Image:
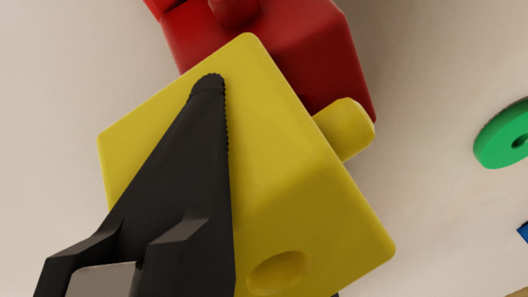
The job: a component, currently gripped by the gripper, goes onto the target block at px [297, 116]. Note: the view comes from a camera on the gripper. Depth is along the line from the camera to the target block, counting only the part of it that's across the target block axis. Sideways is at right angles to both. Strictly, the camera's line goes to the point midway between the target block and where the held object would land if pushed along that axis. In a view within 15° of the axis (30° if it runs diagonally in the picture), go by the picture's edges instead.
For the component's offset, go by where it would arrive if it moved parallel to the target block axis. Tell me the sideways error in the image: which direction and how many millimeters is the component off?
Left, 16 mm
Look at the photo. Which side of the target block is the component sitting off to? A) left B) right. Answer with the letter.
A
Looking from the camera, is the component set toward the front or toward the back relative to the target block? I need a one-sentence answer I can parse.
It is set toward the front.
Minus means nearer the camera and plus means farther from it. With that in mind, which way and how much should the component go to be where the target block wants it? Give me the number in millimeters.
+9 mm
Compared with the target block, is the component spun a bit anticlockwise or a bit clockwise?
anticlockwise
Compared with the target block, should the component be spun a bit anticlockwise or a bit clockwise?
clockwise
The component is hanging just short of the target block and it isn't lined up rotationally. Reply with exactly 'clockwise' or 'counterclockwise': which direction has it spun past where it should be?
counterclockwise
